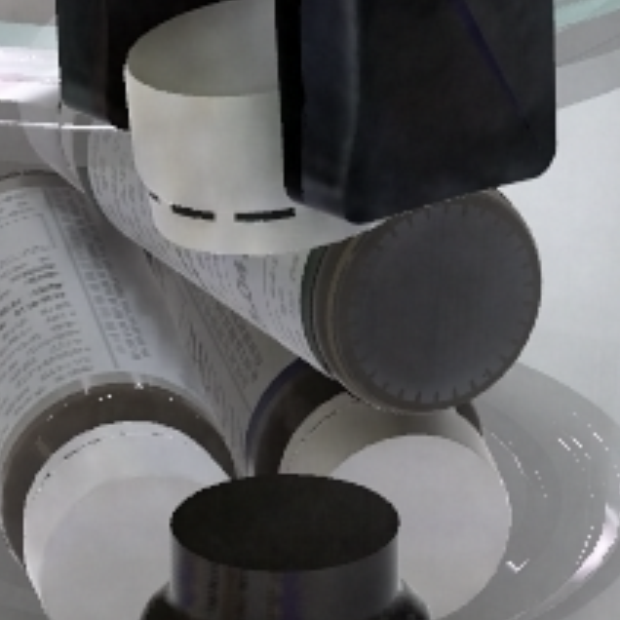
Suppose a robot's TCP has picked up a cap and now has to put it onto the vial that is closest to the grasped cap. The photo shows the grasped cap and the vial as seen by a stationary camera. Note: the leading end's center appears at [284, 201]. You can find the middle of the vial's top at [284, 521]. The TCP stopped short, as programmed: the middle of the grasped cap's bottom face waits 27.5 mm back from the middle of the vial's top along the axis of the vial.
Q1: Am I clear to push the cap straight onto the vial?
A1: No. Swing the cap's top 8.0 degrees right, pivoting on its leading end. Then slide it straight on.
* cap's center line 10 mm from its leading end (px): [266, 82]
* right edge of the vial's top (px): [400, 521]
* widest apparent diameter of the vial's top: 230 px
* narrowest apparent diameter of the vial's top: 97 px
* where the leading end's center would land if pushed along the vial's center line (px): [285, 523]
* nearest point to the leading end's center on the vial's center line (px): [284, 199]
